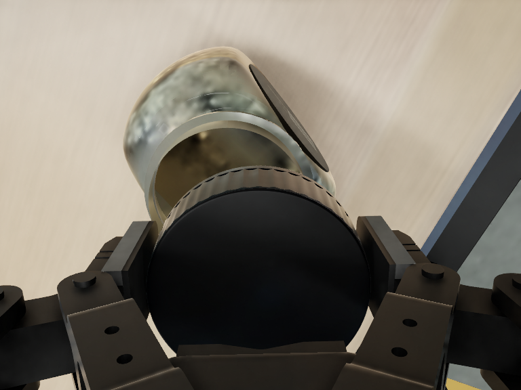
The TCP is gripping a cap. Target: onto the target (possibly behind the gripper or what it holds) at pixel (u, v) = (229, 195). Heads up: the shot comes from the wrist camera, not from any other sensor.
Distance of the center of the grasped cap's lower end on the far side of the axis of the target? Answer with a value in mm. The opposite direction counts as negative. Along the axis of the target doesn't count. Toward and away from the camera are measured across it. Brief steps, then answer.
Leading end at (258,261), target at (229,195)
Gap along the axis ≈ 29.8 mm
Pushed straight on, it lands at (256,221)
Its miss has a component of 25.4 px further from the camera
Scale that way ≈ 2.45 px/mm
Offset = 25.4 / 2.45 = 10.4 mm
=> 10.4
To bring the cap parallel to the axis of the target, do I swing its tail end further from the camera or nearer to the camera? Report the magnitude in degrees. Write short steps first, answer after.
Leading end at (258,261)
10 mm back along its center line: (258,277)
If it were straight, that would be at (259,279)
The difference has a component of 1.8 px nearer to the camera
At about 2.86 px/mm, that's 1.8 / 2.86 = 0.6 mm
Its tail end leans asin(0.6 / 10) = 3° that way, so its leading end points further from the camera
=> 3° further
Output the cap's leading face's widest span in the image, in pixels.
201
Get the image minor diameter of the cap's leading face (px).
180
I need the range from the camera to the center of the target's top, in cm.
17.7 cm
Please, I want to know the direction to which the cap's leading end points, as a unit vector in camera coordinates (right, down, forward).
[-0.02, -0.32, 0.95]
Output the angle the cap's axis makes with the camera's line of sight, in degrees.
27
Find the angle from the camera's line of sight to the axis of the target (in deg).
23
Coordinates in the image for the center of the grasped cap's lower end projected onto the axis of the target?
(226,232)
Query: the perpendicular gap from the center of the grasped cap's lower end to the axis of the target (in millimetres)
14.4
